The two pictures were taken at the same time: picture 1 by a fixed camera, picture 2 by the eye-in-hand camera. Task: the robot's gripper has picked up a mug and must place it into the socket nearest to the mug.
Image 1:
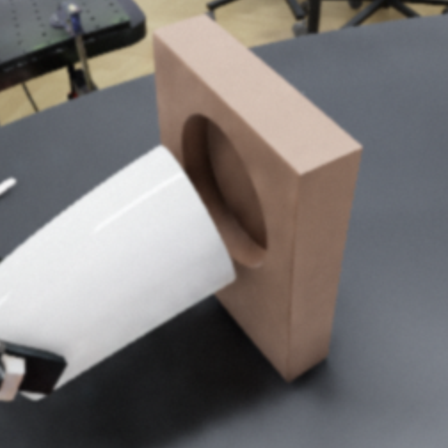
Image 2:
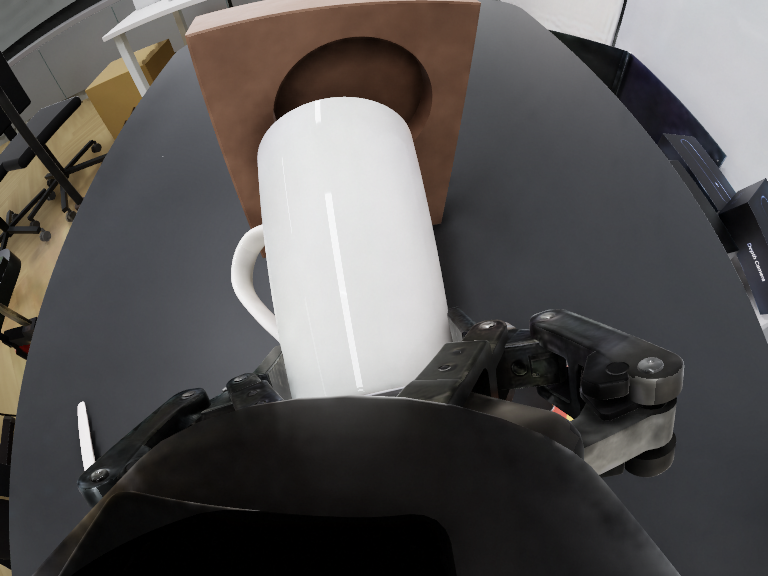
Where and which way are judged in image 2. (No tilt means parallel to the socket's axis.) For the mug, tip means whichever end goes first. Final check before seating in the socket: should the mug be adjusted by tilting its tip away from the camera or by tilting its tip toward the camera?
It should be adjusted by tilting its tip 10° away from the camera.

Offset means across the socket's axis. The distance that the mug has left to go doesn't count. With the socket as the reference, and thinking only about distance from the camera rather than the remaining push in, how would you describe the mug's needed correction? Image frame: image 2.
Closer to the camera

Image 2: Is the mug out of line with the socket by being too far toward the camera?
No

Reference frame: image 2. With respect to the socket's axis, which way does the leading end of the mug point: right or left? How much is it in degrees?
Right, 5 deg

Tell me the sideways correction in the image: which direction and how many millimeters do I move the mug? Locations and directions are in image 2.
Right, 17.3 mm

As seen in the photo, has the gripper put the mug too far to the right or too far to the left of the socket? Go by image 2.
It has put it too far to the left.
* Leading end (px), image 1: (196, 213)
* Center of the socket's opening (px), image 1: (220, 192)
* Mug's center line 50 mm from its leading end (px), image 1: (118, 263)
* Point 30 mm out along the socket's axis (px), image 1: (169, 218)
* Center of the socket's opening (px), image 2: (355, 111)
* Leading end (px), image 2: (335, 154)
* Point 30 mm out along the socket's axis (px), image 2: (367, 142)
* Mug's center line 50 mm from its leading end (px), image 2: (348, 232)
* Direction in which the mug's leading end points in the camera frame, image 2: [-0.18, -0.92, 0.34]
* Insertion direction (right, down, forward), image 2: [-0.25, -0.83, 0.50]
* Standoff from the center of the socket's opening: 8.4 mm
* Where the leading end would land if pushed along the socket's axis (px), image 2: (333, 146)
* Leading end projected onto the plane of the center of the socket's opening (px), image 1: (209, 206)

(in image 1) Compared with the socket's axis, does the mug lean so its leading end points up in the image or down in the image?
Up

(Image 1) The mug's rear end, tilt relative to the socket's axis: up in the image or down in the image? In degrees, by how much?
Down, 5 deg
